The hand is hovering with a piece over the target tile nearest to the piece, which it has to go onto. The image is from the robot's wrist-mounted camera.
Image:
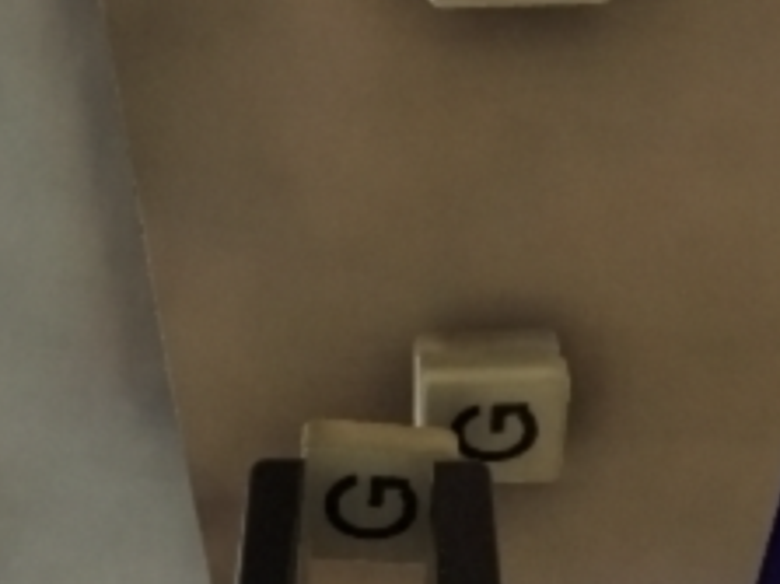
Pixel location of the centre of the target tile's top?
(494, 435)
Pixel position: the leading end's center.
(374, 483)
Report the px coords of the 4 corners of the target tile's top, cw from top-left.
(422, 381), (573, 378), (561, 484), (422, 488)
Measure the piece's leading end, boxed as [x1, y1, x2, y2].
[295, 416, 459, 544]
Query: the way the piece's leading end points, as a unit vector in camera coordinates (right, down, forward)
[-0.02, -0.58, 0.81]
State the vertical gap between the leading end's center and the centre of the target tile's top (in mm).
8.5 mm
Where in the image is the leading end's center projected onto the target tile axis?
(499, 480)
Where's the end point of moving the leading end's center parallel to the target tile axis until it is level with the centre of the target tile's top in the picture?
(374, 437)
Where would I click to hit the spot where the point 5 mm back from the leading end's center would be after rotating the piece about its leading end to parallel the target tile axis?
(375, 511)
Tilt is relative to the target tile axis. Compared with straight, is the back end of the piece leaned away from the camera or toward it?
Toward the camera
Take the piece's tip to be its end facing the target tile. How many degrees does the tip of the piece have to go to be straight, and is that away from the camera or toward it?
6.4°, toward the camera
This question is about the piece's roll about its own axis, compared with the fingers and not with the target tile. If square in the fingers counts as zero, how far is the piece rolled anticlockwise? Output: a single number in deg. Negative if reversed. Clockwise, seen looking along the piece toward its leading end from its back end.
-5.5
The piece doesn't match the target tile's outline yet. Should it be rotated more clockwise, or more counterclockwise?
It should be rotated more counterclockwise.
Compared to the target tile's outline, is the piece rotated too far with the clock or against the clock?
with
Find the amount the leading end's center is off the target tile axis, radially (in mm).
16.0 mm
